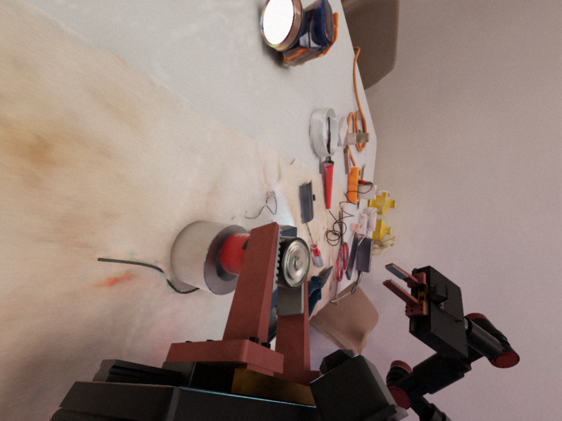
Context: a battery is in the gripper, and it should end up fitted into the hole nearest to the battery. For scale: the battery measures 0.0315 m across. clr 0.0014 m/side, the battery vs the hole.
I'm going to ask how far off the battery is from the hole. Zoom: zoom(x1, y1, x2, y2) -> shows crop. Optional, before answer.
zoom(170, 170, 340, 340)
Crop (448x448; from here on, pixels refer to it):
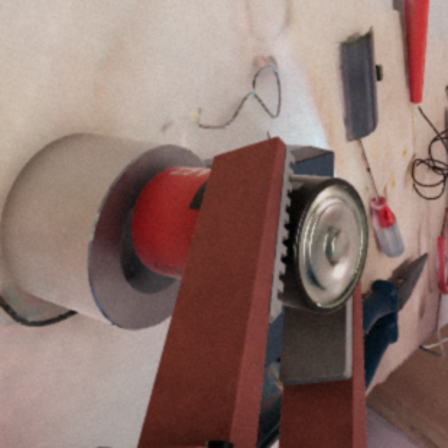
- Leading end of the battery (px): [174, 219]
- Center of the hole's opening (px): [162, 236]
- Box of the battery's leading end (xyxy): [130, 167, 212, 274]
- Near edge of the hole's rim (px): [123, 227]
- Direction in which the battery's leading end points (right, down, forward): [-0.79, 0.02, 0.62]
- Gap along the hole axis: 4.7 mm
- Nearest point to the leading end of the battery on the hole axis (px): [174, 239]
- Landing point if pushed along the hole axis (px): [162, 217]

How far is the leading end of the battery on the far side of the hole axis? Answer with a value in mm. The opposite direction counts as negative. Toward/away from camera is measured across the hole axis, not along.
-2.4

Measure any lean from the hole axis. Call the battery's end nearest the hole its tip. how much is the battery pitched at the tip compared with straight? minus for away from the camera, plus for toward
-9.6°

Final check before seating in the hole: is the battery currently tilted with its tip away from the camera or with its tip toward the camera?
It is tilted with its tip 9.6° away from the camera.

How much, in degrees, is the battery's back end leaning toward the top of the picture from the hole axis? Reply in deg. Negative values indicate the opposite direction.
2.5
